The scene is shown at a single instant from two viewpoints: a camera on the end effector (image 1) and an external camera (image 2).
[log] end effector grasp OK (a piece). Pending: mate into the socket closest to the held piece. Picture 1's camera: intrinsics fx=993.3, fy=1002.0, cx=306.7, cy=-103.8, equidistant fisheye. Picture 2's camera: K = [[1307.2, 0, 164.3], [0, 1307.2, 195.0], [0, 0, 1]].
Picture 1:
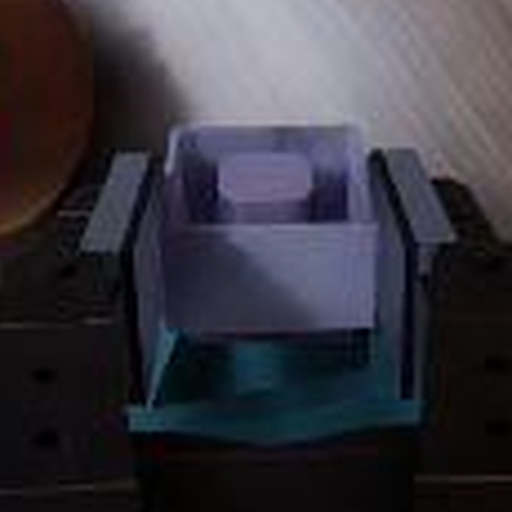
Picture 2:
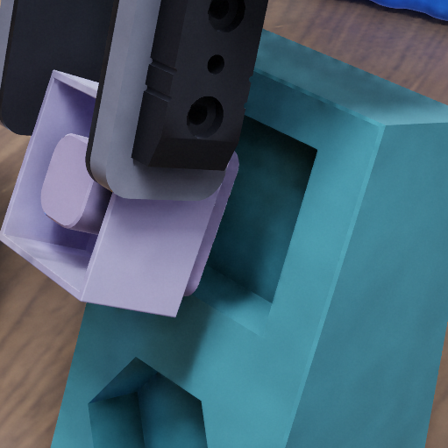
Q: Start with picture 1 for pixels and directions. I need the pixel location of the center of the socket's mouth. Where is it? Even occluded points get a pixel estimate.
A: (268,334)

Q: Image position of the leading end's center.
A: (269,293)

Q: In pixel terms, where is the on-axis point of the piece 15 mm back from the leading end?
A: (267,220)

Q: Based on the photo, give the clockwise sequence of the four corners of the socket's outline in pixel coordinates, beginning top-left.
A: (187,304), (369,265), (369,368), (150,408)

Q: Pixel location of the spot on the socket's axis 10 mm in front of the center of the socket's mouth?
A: (251,284)

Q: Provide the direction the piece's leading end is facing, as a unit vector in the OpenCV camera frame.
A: [0.01, 0.97, 0.25]

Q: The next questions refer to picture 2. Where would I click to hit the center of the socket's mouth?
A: (215,205)

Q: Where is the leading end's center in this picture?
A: (178,205)

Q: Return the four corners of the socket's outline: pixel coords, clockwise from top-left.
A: (170,79), (317,149), (262,337), (125,254)

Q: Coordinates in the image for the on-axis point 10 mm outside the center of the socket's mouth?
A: (178,209)

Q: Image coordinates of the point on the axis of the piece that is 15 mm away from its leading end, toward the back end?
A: (108,189)

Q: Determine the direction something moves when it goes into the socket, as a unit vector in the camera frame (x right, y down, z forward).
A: [0.68, -0.07, 0.73]

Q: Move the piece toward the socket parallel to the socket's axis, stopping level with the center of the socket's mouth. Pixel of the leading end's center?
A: (205,203)

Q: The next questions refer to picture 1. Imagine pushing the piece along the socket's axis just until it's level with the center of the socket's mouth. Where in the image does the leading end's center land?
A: (281,329)

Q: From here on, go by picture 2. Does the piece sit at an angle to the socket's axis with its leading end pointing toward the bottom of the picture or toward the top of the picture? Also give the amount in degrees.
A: down, 16°

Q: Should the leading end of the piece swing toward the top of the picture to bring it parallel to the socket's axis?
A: yes

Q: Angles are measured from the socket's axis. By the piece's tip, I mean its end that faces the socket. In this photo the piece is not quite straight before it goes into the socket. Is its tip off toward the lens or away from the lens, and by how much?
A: Toward the lens, 10°

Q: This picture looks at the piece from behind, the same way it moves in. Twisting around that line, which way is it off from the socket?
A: Counterclockwise.

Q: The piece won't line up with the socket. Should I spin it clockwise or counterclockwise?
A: Spin it 5° clockwise.

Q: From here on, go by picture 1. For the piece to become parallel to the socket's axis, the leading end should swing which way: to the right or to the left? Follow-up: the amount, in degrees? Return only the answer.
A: right, 13°
